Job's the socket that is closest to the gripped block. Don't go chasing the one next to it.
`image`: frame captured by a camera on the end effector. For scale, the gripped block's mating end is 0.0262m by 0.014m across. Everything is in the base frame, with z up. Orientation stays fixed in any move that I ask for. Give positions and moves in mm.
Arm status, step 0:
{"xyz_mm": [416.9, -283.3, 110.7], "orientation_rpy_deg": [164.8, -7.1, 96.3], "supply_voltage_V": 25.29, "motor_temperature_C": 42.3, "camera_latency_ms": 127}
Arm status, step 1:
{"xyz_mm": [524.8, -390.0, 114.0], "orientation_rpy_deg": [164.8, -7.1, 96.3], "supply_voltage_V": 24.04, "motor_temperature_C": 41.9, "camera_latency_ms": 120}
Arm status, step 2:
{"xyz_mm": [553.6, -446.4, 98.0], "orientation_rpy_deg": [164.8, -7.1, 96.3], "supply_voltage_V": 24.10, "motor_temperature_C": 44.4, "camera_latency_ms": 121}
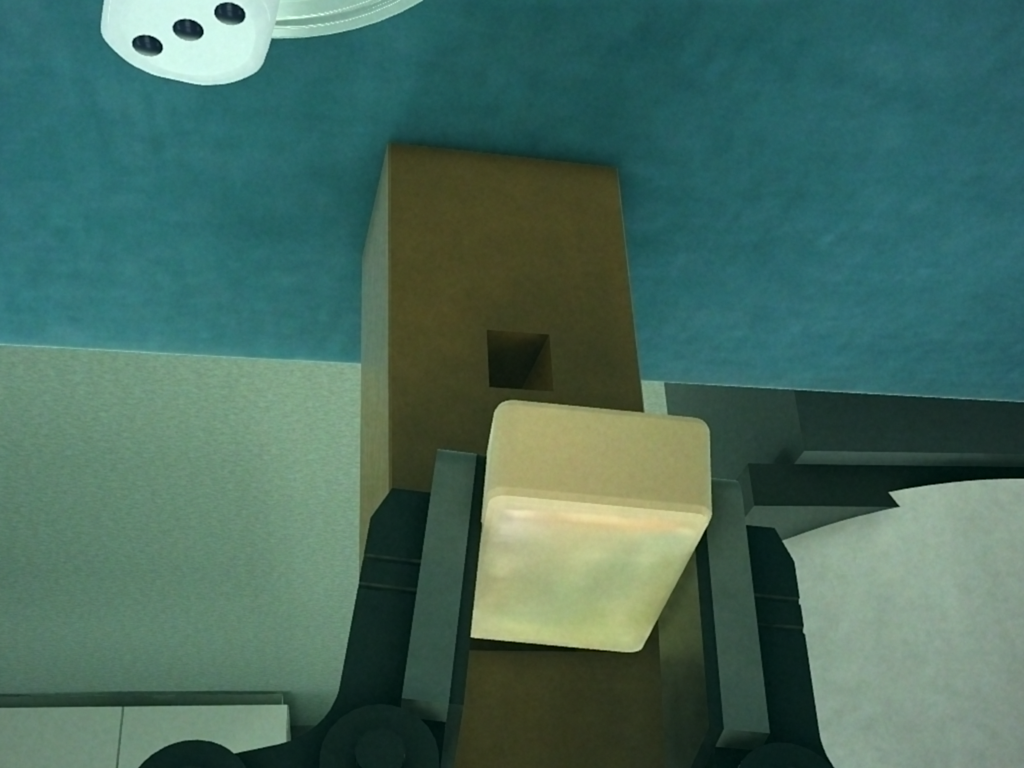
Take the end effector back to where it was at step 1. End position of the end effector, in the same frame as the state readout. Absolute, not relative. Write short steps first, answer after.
Now at [553.6, -446.4, 98.0]
Move by [-28.8, 56.4, 16.0]
x: 553.6 - 28.8 = 524.8
y: -446.4 + 56.4 = -390.0
z: 98.0 + 16.0 = 114.0
Final answer: [524.8, -390.0, 114.0]
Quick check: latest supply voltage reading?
24.10 V
